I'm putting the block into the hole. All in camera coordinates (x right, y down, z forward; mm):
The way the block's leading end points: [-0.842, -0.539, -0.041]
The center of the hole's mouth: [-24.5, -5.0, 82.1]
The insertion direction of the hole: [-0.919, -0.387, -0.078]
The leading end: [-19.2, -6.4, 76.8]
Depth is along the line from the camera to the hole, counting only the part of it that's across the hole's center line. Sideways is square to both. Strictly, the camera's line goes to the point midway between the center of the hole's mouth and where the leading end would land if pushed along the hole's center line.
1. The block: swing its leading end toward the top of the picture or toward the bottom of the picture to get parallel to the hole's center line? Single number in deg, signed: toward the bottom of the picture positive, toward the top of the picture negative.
+10
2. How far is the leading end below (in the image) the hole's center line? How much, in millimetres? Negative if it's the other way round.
-3
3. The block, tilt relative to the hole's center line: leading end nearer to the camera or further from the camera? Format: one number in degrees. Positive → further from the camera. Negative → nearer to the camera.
+2
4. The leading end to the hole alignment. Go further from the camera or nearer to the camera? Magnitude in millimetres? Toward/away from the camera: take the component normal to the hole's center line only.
further, 6 mm
